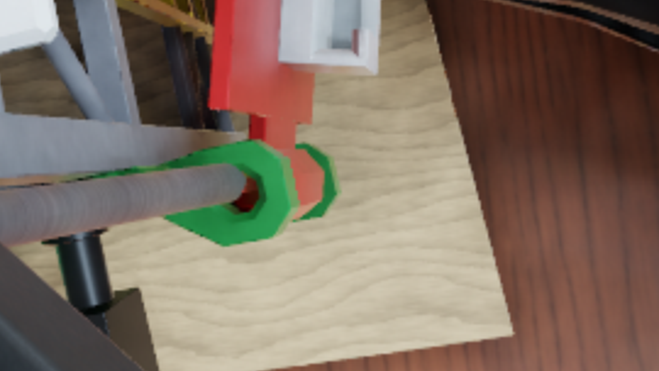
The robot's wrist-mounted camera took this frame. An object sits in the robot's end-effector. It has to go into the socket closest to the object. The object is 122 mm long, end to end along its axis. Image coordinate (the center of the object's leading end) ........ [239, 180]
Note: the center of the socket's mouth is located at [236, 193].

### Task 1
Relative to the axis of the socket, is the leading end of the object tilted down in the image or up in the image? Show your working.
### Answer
Leading end at [239, 180]
50 mm back along its center line: [86, 205]
If it were straight, that would be at [156, 190]
The difference has a component of 16.5 px down in the image
At about 8.6 px/mm, that's 16.5 / 8.6 = 1.9 mm
Its tail end leans asin(1.9 / 50) = 2° that way, so its leading end points up in the image
Answer: up
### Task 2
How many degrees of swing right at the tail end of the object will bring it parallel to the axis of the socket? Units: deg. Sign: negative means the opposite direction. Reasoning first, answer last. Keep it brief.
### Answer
Leading end at [239, 180]
50 mm back along its center line: [86, 205]
If it were straight, that would be at [156, 190]
The difference has a component of 72.6 px left
At about 8.16 px/mm, that's 72.6 / 8.16 = 8.9 mm
Its tail end leans asin(8.9 / 50) = 10° that way, so its leading end points right
Answer: 10
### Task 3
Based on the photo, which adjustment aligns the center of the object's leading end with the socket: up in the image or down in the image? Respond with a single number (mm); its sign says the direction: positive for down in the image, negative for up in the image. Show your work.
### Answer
Leading end at [239, 180], socket at [236, 193]
Gap along the axis ≈ 3.6 mm
Pushed straight in, it lands at [244, 179]
Its miss has a component of 13.4 px up in the image
Scale that way ≈ 6.27 px/mm
Offset = 13.4 / 6.27 = 2.1 mm
Answer: 2.1
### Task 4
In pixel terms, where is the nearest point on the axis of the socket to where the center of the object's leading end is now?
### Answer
[232, 193]
